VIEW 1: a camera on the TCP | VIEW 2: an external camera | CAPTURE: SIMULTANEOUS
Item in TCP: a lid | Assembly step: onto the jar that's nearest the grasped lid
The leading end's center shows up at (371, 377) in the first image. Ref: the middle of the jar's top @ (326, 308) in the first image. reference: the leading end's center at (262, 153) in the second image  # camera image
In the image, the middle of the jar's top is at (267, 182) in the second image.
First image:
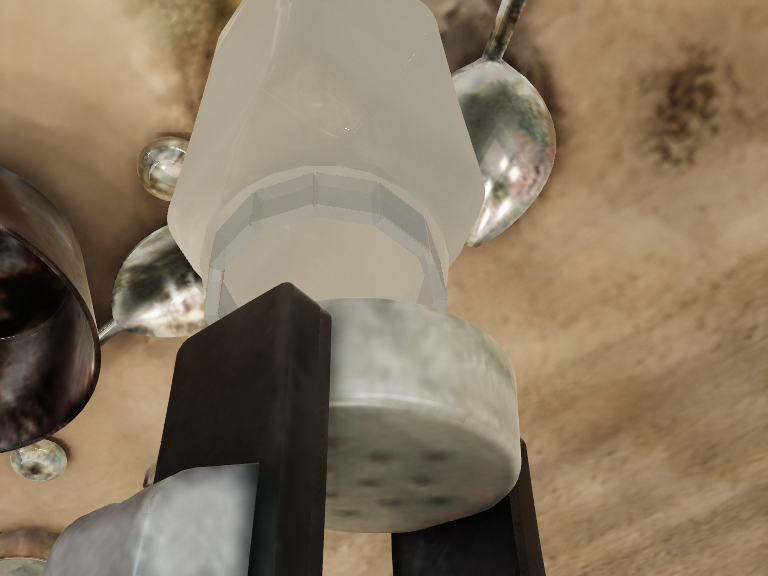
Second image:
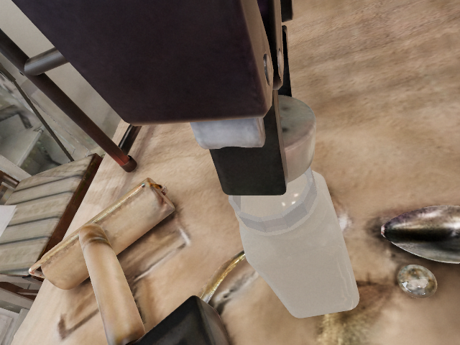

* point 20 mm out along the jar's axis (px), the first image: (325, 407)
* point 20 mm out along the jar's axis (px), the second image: (249, 149)
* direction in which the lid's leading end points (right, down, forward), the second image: [0.16, 0.73, 0.67]
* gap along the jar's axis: 7.6 mm
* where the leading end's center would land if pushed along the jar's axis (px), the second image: (268, 165)
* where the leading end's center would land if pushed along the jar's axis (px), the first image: (369, 341)
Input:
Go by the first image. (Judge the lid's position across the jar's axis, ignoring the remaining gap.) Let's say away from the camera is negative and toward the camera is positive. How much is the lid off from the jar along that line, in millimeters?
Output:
-6.8 mm
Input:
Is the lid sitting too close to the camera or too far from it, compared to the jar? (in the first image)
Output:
Too far
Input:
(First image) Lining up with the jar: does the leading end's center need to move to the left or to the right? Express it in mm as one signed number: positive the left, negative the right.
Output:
6.3
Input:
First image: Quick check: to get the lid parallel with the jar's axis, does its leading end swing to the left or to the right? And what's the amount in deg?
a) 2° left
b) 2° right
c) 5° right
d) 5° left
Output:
d
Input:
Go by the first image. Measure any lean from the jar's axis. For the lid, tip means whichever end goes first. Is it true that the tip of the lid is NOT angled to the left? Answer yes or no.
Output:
yes
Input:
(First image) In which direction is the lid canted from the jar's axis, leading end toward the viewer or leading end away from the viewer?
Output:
toward
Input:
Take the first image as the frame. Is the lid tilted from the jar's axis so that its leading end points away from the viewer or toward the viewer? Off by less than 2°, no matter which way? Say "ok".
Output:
toward
